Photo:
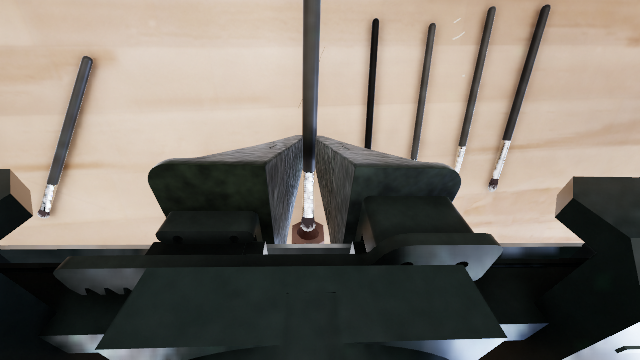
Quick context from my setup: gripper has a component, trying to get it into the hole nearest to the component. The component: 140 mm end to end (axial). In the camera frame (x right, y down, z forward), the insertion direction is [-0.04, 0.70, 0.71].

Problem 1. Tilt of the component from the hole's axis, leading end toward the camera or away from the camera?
Toward
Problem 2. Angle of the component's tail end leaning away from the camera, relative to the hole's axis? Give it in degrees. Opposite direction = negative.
10
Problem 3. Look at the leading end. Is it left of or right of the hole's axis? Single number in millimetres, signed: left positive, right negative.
0
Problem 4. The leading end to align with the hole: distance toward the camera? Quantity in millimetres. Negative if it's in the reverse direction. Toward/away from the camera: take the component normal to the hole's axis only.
1
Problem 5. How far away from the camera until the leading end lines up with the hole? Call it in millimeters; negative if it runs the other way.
-1
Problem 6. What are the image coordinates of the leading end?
[308, 230]
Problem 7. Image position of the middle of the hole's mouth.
[307, 232]
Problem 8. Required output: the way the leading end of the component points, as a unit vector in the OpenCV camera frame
[-0.04, 0.81, 0.59]
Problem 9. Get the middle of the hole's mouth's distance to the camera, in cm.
16.9 cm
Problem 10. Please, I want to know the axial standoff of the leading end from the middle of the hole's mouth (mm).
2 mm
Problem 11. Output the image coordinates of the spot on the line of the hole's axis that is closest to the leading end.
[307, 231]
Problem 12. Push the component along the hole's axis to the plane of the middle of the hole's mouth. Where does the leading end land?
[308, 232]
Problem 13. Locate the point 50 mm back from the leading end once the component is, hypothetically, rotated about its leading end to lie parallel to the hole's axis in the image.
[308, 183]
